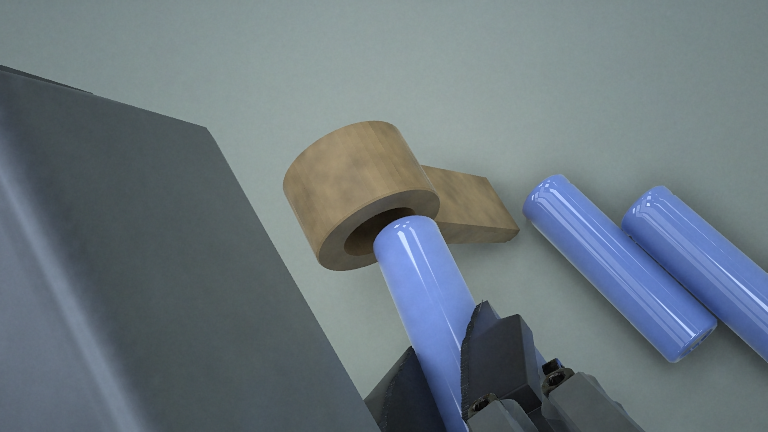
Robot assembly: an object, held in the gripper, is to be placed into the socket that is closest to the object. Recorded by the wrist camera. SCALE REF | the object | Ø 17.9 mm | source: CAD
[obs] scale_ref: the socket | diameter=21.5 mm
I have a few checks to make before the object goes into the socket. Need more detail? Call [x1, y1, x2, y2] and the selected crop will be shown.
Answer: [240, 142, 530, 432]
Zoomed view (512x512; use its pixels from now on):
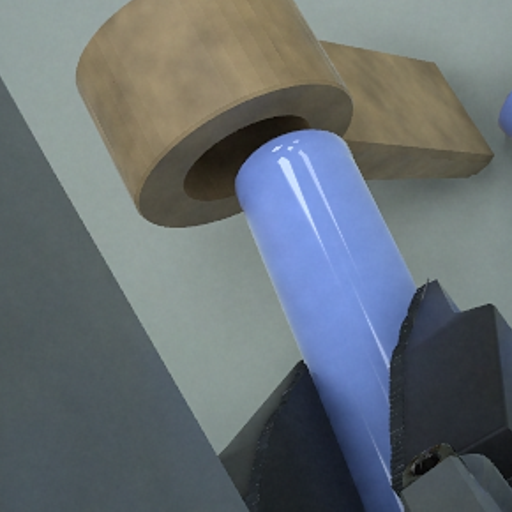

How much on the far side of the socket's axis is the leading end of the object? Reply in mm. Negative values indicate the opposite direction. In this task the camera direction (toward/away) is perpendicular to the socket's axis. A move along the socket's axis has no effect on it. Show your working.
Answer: Leading end at x=290, y=167, socket at x=247, y=159
Gap along the axis ≈ 5.7 mm
Pushed straight in, it lands at x=273, y=136
Its miss has a component of 7.3 px toward the camera
Scale that way ≈ 2.74 px/mm
Offset = 7.3 / 2.74 = 2.7 mm
Answer: -2.7

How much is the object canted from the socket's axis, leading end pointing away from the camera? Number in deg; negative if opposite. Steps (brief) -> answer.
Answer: If it were straight, the object would be seen about 67° from end-on
It's seen about 53° from end-on
Its rear end leans 67 - 53 = 14° toward the camera, so its leading end points away from the camera
Answer: 14

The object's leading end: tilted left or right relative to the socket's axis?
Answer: Right
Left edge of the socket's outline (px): x=185, y=193
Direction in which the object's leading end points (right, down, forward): [-0.31, -0.72, 0.62]
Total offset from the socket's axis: 5.6 mm
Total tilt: 14°
